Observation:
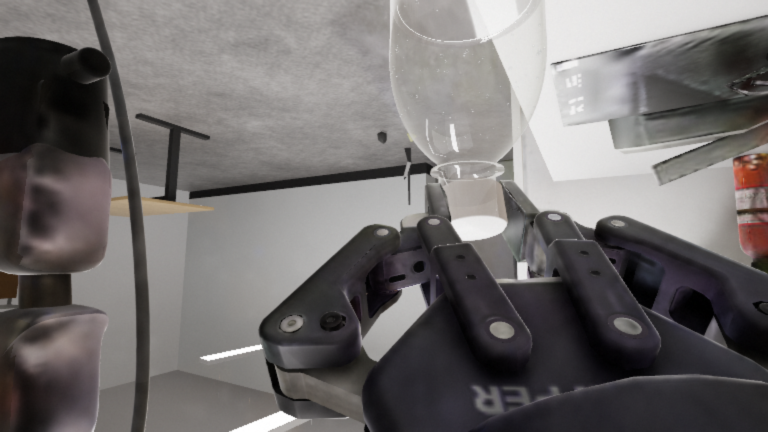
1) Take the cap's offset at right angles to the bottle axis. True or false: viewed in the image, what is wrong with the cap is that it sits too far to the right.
True
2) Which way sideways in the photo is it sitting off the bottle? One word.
right
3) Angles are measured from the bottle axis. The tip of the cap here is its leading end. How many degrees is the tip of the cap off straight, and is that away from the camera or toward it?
16°, away from the camera
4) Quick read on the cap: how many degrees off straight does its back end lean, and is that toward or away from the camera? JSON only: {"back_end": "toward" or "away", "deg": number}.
{"back_end": "toward", "deg": 16}
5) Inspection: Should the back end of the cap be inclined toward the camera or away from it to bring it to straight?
The back end should be inclined 16° away from the camera.
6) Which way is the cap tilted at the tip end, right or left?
Left
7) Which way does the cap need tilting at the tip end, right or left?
Right
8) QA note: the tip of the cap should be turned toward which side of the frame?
Right
